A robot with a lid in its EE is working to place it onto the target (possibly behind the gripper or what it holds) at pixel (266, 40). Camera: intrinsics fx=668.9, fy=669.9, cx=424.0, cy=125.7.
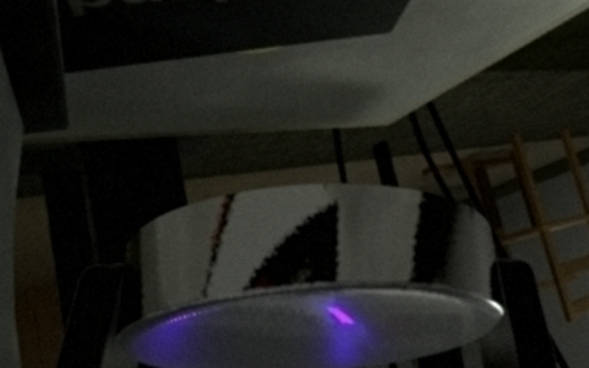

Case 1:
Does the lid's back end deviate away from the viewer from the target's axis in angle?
no
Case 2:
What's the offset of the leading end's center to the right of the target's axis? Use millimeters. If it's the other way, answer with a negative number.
0.3
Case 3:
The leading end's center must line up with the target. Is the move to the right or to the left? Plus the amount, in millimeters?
left, 0.3 mm
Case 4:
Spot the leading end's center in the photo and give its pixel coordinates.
[316, 256]
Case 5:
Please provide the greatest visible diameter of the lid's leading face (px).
366 px
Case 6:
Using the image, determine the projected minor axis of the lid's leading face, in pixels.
117 px
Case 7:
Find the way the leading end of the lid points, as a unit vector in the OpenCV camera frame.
[-0.10, -0.87, 0.47]
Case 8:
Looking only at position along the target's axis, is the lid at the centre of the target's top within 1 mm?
no
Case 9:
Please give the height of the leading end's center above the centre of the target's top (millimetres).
42.8 mm
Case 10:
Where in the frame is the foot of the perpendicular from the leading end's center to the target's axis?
[315, 257]
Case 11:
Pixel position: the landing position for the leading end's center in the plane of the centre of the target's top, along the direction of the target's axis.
[267, 39]
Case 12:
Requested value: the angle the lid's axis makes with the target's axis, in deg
17.3°
